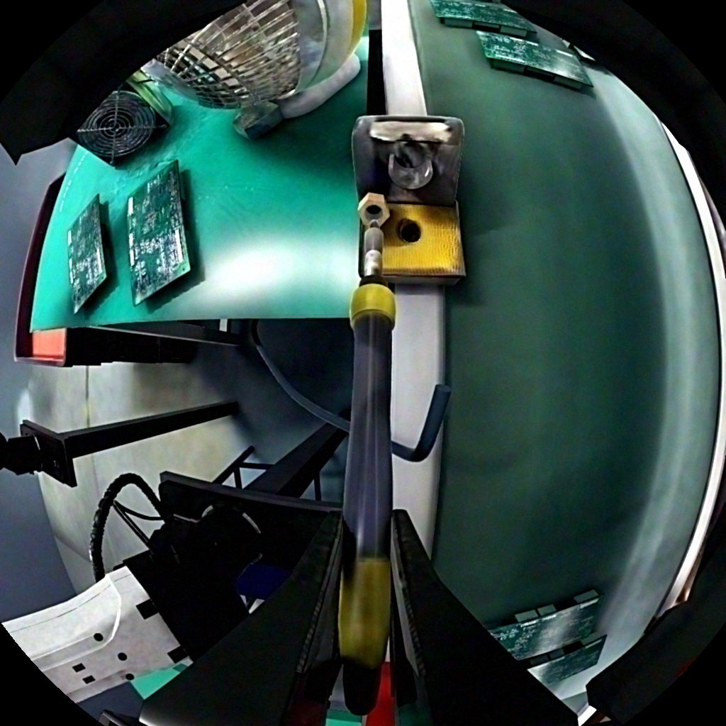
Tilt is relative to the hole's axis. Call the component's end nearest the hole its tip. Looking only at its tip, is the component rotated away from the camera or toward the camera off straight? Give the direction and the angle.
Toward the camera, 14°
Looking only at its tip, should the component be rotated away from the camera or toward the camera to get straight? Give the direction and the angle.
Away from the camera, 14°
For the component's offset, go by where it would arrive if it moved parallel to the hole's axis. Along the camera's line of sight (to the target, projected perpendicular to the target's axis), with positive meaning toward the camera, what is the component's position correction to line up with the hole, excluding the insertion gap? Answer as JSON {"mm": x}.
{"mm": -2.6}
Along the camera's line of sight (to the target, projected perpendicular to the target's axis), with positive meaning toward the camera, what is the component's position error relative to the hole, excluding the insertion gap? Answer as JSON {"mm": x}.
{"mm": 2.6}
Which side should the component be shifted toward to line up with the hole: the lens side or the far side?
the far side
